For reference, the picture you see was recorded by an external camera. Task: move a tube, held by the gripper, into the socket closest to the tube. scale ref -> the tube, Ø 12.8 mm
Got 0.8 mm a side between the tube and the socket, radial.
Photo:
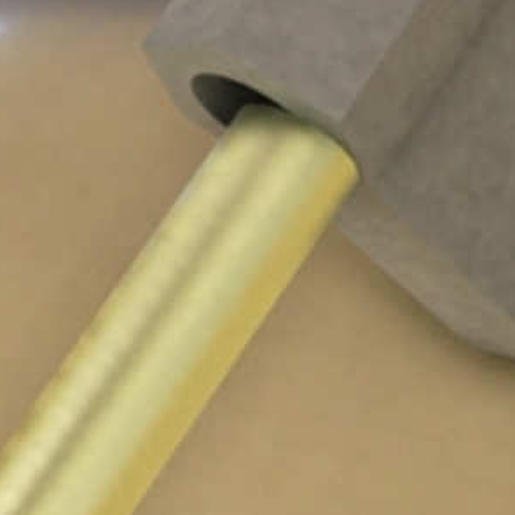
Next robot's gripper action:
Move the tube 4.9 mm to the left and 1.7 mm further from the camera. Then slide it straight in.

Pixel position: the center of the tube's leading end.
(297,145)

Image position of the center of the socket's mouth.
(254,118)

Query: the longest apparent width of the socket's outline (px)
149 px

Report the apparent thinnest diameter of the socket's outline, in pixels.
49 px

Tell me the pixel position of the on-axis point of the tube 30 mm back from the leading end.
(123,398)

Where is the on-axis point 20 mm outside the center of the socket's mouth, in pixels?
(142,283)

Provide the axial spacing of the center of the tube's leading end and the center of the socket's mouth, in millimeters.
0.6 mm

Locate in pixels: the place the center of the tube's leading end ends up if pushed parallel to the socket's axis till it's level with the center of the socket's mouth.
(301,140)

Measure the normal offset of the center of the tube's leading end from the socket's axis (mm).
5.2 mm
